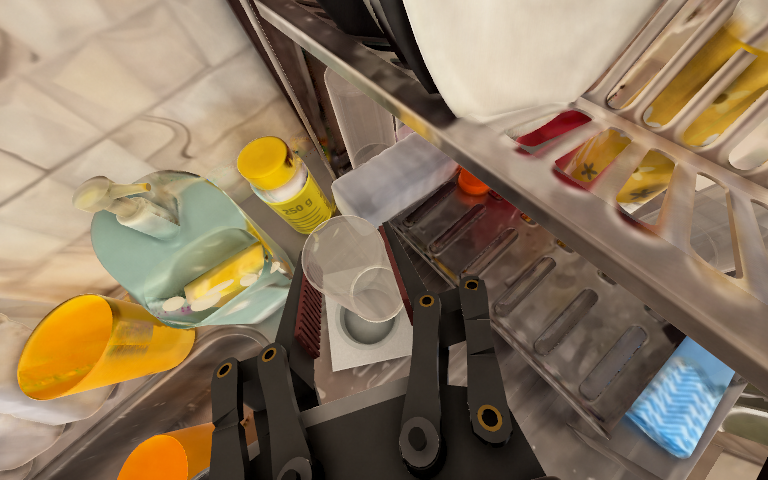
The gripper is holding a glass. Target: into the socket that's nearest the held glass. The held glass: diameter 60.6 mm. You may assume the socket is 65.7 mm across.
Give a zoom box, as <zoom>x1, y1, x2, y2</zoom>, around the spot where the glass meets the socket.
<zoom>290, 250, 460, 420</zoom>
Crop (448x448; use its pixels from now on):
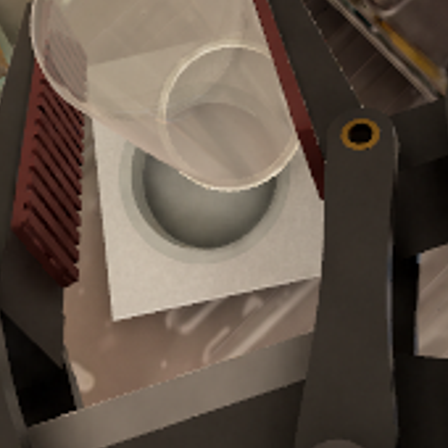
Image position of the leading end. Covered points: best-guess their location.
(231, 111)
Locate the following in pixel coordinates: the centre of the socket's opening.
(203, 168)
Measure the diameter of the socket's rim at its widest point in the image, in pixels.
157 px
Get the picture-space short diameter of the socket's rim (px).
146 px
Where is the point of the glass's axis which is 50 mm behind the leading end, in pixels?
(205, 83)
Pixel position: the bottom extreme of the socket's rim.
(201, 250)
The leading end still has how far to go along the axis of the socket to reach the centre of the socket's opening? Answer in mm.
Hard to tell when looking along the axis: roughly 7 to 38 mm. A side view would help.
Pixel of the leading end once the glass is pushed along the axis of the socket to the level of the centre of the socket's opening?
(241, 124)
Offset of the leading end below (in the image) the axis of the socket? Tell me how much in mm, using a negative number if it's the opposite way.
-19
